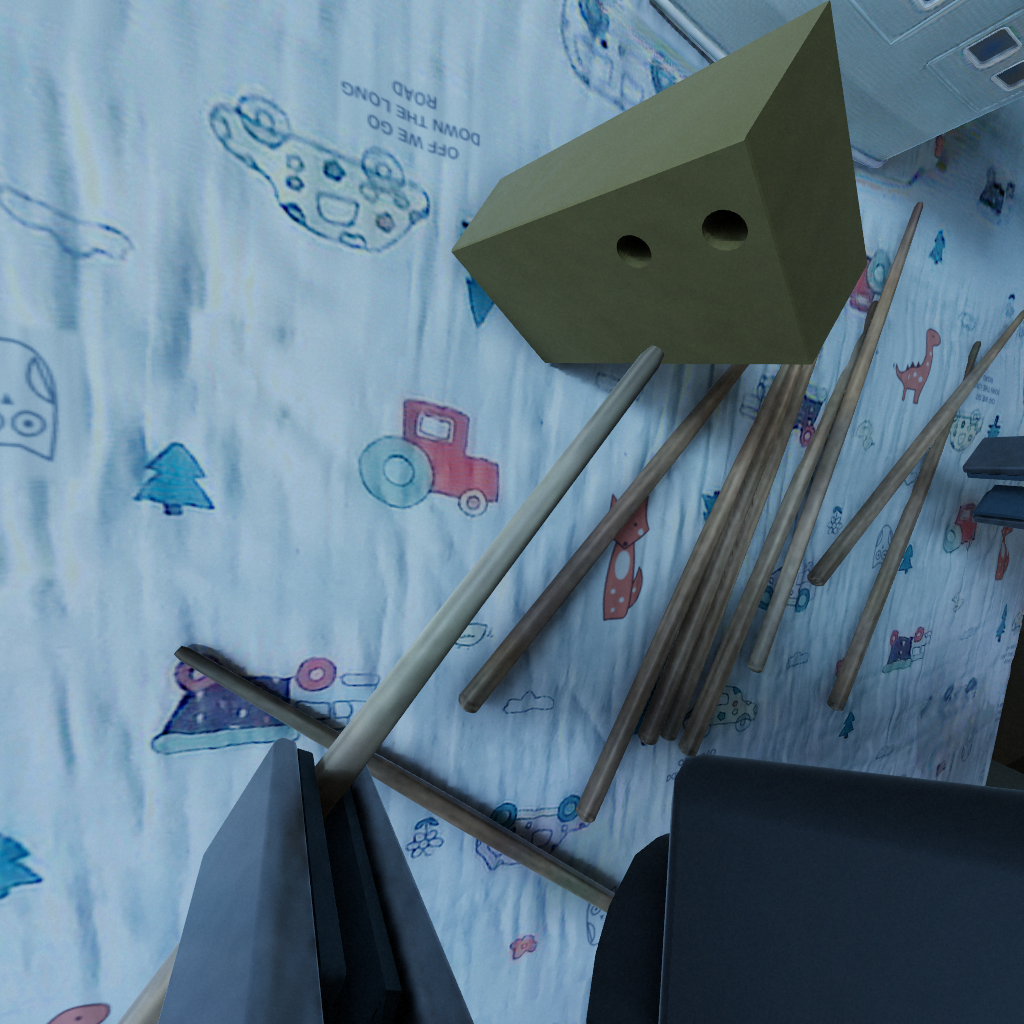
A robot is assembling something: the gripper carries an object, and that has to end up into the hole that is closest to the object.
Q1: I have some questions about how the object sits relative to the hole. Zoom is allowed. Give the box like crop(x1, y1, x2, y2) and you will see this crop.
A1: crop(520, 120, 890, 490)
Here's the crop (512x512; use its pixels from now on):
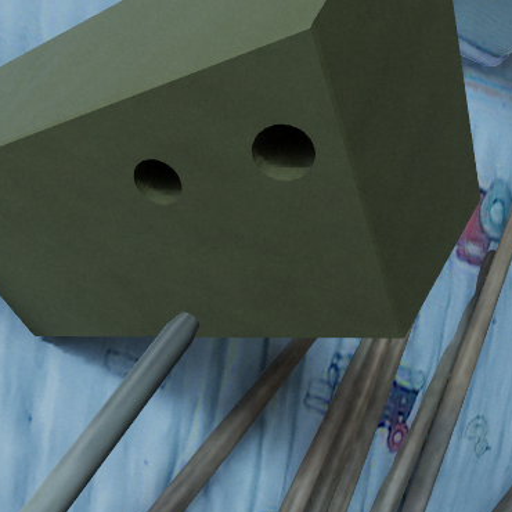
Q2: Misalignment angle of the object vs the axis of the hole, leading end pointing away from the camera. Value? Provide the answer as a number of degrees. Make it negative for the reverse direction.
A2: -10
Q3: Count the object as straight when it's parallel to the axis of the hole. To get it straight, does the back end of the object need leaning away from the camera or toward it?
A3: Toward the camera
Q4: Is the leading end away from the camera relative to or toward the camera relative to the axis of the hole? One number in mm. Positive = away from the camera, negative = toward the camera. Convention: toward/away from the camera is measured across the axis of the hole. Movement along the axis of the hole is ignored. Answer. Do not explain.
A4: -1
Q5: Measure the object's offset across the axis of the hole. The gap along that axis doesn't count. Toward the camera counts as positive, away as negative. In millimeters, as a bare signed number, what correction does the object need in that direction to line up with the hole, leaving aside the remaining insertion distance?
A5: -1
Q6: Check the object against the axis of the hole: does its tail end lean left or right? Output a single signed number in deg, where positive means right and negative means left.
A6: -6
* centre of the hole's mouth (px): (282, 153)
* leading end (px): (190, 319)
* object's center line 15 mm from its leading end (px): (109, 424)
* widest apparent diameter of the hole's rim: 64 px
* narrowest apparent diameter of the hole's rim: 56 px
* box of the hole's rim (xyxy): [251, 124, 315, 180]
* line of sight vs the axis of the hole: 45 degrees
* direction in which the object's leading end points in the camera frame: [0.60, -0.79, -0.07]
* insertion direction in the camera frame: [0.52, -0.85, 0.12]
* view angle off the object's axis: 68 degrees
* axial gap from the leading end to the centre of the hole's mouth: 25 mm
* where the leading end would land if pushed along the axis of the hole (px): (290, 152)
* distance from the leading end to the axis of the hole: 1 mm
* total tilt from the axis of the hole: 12 degrees
